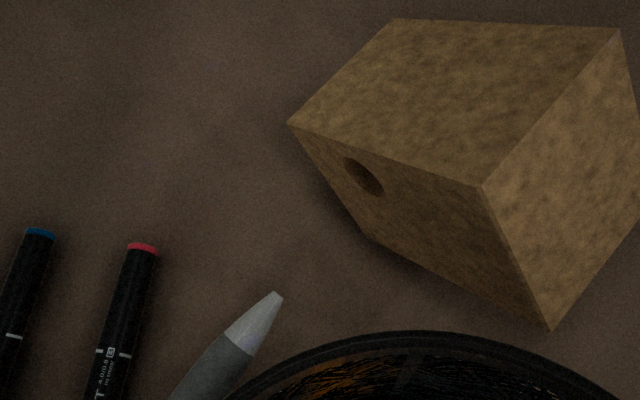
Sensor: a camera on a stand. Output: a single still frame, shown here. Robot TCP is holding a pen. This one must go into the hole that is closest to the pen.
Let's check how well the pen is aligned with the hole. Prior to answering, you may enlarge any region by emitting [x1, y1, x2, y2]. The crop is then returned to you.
[100, 20, 480, 400]
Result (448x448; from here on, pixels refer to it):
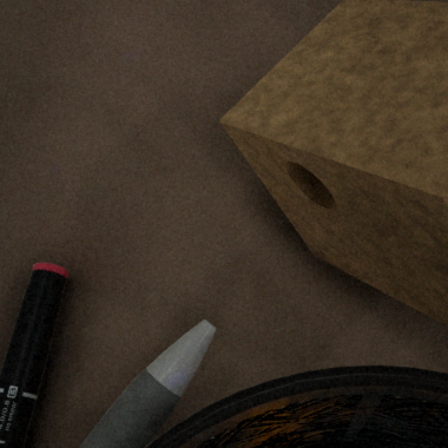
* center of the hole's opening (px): (310, 185)
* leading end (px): (210, 323)
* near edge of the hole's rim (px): (317, 177)
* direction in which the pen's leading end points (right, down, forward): [0.62, -0.76, 0.16]
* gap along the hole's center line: 35 mm
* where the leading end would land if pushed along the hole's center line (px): (318, 208)
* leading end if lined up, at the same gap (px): (196, 306)

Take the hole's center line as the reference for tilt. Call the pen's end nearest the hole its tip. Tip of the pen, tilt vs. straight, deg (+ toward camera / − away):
4°

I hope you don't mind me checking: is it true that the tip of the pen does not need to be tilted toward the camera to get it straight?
Yes

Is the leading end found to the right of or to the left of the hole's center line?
right

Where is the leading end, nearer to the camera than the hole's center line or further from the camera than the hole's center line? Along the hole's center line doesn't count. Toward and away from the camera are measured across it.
further
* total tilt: 6 deg
